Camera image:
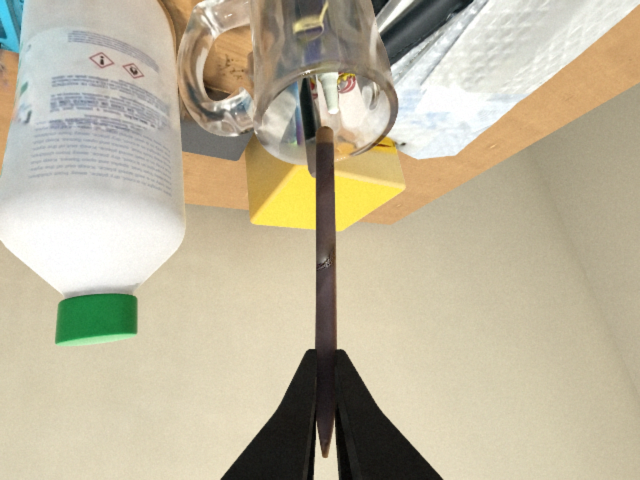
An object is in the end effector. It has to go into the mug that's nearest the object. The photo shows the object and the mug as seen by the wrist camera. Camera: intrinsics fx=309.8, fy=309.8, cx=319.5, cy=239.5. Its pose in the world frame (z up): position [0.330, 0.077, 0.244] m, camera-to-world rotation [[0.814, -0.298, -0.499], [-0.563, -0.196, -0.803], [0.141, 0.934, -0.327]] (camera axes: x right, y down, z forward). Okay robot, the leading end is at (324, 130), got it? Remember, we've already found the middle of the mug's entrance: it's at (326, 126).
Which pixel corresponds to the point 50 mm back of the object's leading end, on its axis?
(325, 235)

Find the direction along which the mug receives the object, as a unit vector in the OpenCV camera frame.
[-0.14, -0.93, 0.33]

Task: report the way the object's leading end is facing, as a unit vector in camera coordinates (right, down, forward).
[0.00, -0.94, 0.33]

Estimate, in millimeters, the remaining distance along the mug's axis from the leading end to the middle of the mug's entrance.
13 mm

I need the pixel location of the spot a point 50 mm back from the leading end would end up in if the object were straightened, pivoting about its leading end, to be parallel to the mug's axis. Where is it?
(343, 233)

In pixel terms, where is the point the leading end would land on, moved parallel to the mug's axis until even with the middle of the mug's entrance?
(320, 106)

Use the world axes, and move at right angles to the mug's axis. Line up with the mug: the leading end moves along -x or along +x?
-x

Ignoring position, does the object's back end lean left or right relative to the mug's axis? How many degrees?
left, 8°

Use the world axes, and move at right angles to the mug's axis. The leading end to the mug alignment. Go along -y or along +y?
-y

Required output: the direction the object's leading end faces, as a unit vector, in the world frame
[0.12, -0.08, -0.99]

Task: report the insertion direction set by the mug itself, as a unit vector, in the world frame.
[0.00, 0.00, -1.00]

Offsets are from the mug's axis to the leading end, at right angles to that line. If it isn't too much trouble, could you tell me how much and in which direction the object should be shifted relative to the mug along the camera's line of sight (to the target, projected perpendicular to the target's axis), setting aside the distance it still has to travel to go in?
15 mm away from the camera

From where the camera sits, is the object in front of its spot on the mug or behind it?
in front
